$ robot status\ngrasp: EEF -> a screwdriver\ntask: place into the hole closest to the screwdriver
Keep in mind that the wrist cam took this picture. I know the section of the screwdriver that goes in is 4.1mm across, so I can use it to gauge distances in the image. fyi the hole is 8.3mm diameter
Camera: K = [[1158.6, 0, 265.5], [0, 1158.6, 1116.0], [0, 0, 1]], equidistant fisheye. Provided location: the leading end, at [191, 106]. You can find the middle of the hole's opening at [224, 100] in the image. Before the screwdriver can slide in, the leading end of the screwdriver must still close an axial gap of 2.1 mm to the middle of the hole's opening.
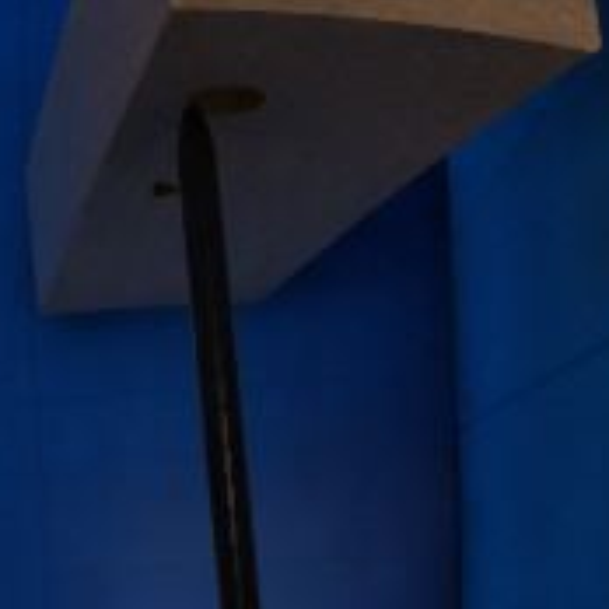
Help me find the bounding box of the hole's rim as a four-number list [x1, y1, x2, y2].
[184, 85, 265, 115]
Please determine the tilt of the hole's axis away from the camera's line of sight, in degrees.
67 degrees
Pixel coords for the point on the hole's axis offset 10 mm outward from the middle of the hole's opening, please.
[232, 182]
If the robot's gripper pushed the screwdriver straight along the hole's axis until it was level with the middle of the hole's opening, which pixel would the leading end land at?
[189, 89]
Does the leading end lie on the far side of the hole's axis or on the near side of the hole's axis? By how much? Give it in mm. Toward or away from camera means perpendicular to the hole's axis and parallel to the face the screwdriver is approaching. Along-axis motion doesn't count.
near side, 4 mm
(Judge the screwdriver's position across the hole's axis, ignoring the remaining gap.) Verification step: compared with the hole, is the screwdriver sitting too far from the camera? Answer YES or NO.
NO
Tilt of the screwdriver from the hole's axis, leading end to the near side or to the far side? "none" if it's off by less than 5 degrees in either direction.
none
